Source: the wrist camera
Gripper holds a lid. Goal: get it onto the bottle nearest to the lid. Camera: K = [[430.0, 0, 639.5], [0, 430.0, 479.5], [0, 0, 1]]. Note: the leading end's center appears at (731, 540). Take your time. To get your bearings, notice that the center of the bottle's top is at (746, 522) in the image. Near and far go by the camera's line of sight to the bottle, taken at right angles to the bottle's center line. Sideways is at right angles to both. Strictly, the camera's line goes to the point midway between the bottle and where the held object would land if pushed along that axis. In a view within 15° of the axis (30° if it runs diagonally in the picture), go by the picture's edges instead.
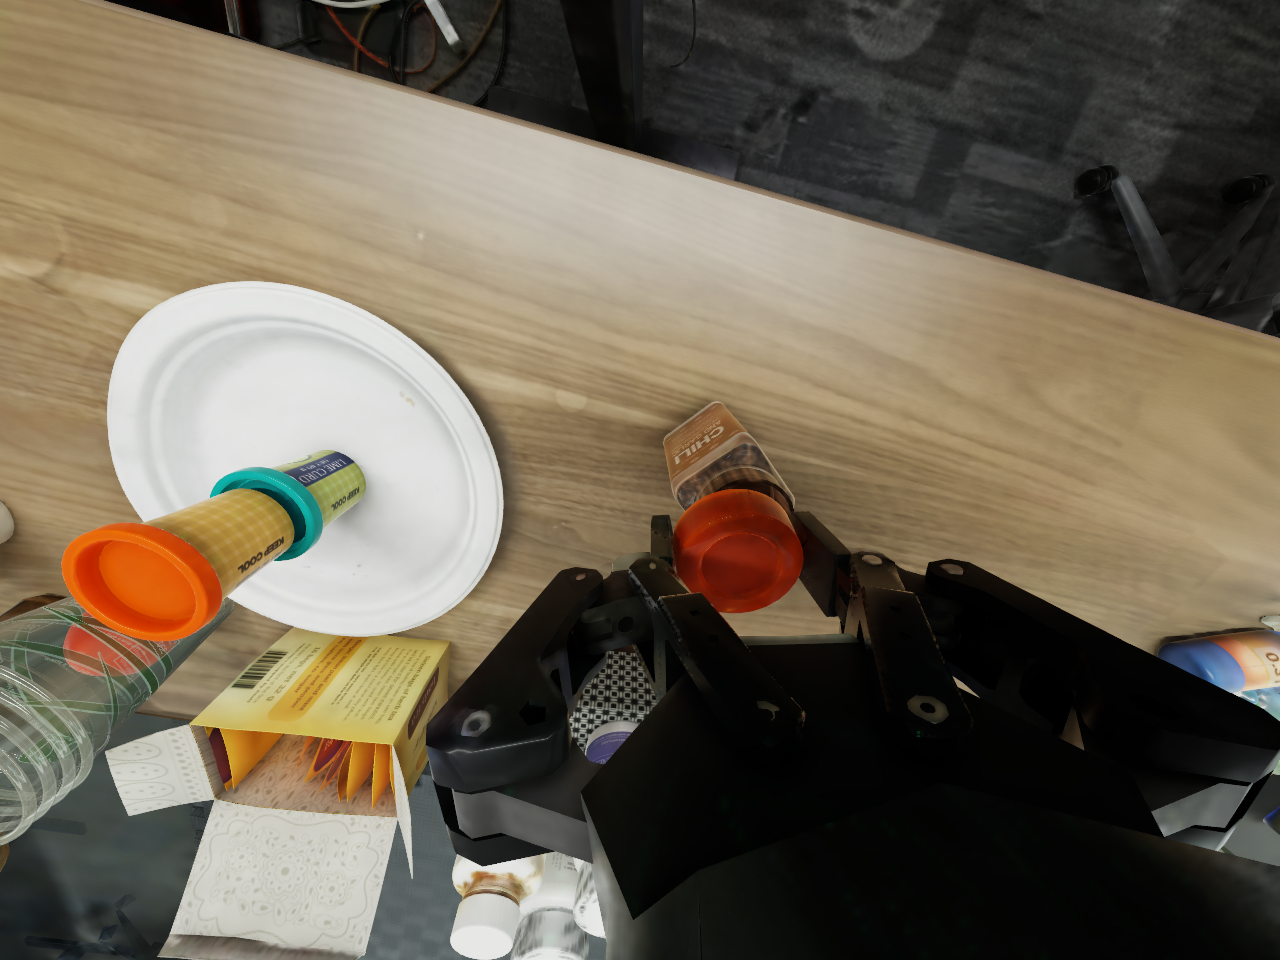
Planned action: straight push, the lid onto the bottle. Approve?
No. Swing the lid's tail end 4° right and 5° toward the camera, pivoting on its leading end. Shift the lid 8.1 mm right. Then push it straight on.
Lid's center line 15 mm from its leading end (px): (739, 565)
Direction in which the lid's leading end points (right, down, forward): [0.01, -0.46, 0.89]
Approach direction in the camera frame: [0.00, -0.36, 0.93]
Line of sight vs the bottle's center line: 30°

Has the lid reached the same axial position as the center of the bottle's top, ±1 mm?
No
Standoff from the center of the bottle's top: 8.3 mm
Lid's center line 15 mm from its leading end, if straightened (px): (740, 561)
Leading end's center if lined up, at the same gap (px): (752, 532)
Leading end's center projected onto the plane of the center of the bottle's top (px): (727, 529)
